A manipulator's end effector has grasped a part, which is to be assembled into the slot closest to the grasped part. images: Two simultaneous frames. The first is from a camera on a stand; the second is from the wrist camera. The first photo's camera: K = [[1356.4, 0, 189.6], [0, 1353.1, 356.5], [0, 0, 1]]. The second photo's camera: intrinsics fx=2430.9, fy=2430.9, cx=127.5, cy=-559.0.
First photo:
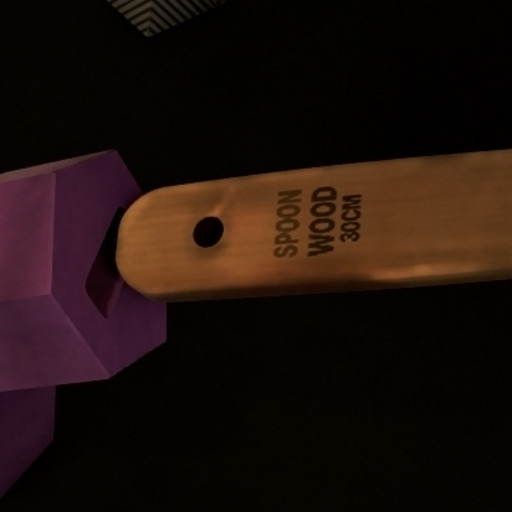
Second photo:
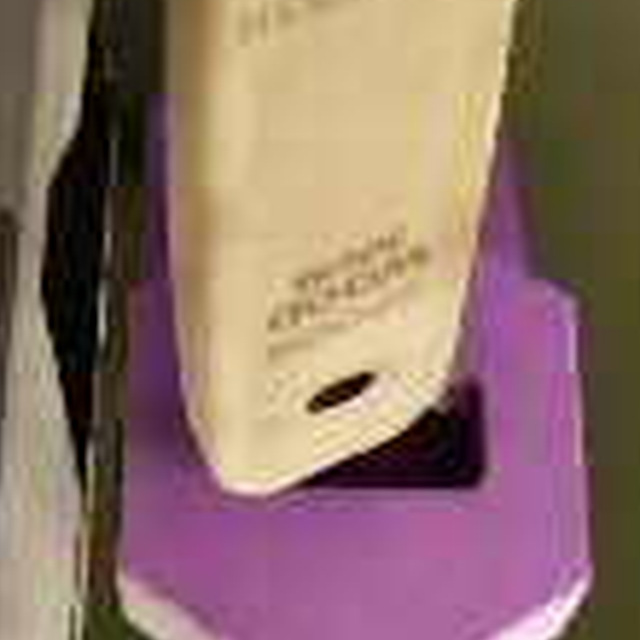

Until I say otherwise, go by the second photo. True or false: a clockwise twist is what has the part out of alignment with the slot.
False
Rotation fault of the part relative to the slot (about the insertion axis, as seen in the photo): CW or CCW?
CCW
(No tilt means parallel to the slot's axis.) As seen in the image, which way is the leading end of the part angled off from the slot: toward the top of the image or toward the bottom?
bottom
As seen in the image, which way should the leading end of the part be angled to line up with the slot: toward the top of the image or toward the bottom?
top
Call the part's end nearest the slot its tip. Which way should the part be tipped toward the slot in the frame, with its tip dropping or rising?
rising
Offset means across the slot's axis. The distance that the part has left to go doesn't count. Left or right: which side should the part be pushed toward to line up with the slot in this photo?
right
